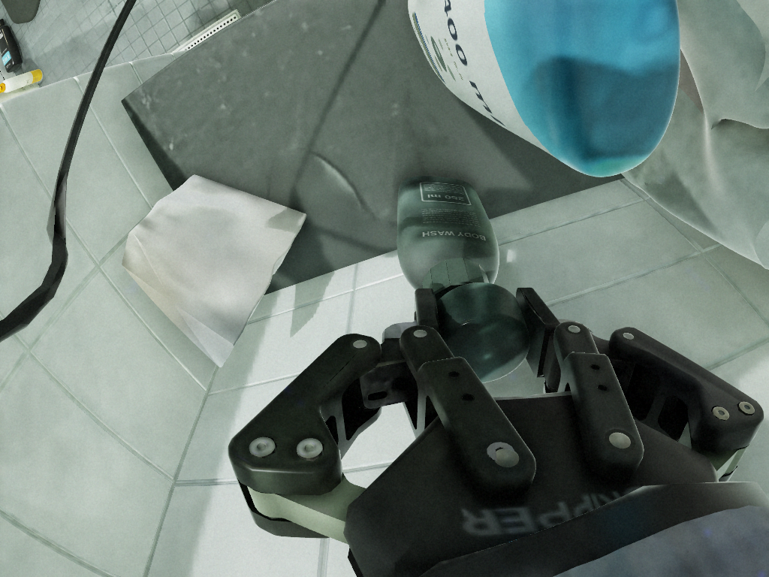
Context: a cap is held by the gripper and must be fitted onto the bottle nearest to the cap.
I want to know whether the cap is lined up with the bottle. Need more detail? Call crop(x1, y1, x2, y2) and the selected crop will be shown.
crop(350, 200, 560, 410)
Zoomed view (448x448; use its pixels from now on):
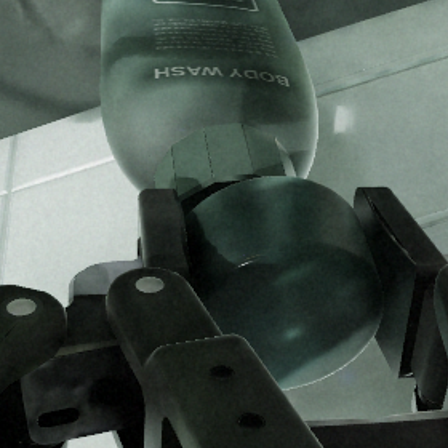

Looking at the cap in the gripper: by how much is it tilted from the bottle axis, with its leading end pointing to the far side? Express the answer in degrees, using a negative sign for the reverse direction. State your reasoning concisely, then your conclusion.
If it were straight, the cap would be seen about 41° from end-on
It's seen about 40° from end-on
Its back end leans 41 - 40 = 1° to the near side, so its leading end points to the far side
Answer: 1

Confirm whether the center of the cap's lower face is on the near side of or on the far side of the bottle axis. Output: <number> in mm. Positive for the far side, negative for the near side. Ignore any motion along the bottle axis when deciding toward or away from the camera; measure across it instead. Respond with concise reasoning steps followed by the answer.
Leading end at [266, 245], bottle at [233, 235]
Gap along the axis ≈ 14.4 mm
Pushed straight on, it lands at [255, 201]
Its miss has a component of 28.7 px to the near side
Scale that way ≈ 3.64 px/mm
Offset = 28.7 / 3.64 = 7.9 mm
Answer: -7.9

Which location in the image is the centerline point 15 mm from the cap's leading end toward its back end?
[279, 297]

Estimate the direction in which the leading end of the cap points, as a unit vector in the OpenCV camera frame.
[0.02, -0.57, 0.82]

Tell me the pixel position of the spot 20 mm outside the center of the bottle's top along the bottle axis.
[246, 299]

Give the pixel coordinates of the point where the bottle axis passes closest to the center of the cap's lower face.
[242, 281]
